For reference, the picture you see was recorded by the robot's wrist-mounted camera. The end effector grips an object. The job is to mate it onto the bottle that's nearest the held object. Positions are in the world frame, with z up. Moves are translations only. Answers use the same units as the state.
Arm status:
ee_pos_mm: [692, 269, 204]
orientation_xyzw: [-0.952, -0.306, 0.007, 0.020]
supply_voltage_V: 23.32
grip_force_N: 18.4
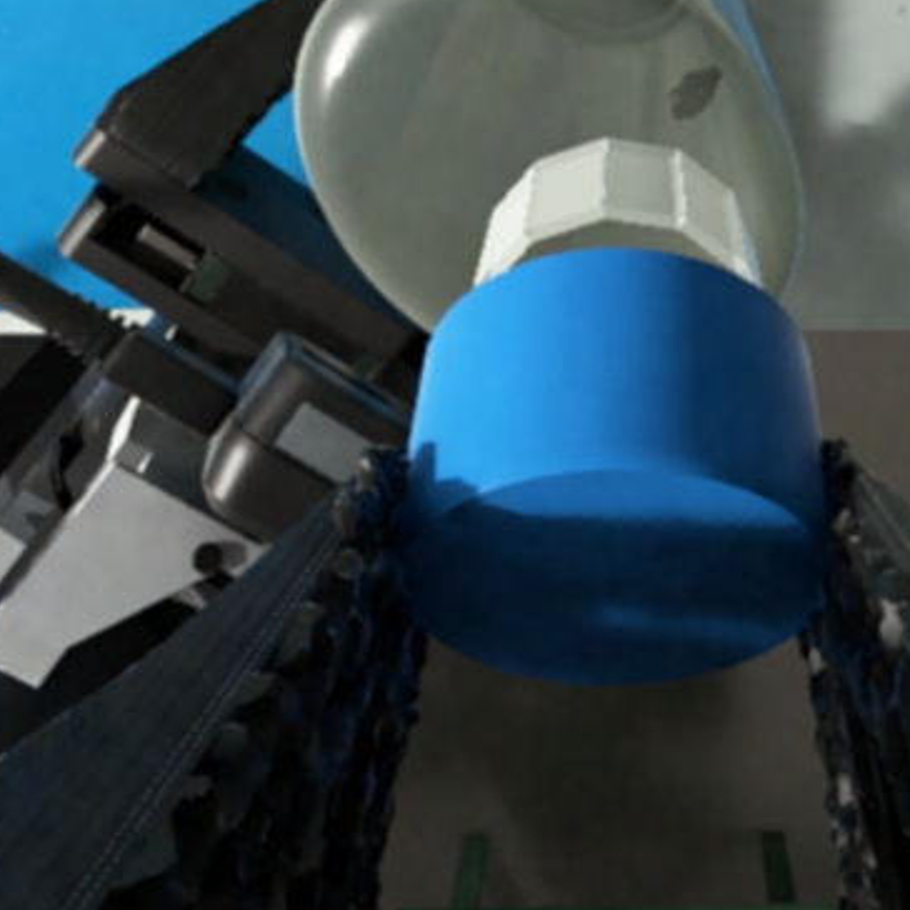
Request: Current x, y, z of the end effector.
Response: [692, 269, 204]
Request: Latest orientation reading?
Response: [-0.952, -0.306, 0.007, 0.020]
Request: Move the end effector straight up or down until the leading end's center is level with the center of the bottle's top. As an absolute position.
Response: [692, 269, 197]
